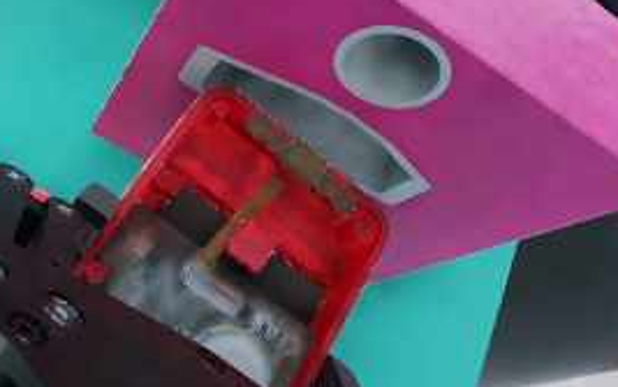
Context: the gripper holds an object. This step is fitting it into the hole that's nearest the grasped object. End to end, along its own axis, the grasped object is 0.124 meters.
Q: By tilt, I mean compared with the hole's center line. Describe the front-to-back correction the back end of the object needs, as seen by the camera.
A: Leaning toward the camera
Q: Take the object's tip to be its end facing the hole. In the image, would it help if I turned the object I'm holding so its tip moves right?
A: No
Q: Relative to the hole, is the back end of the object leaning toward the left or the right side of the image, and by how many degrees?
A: Toward the left side, 13 degrees
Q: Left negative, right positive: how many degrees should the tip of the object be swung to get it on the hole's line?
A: -13°
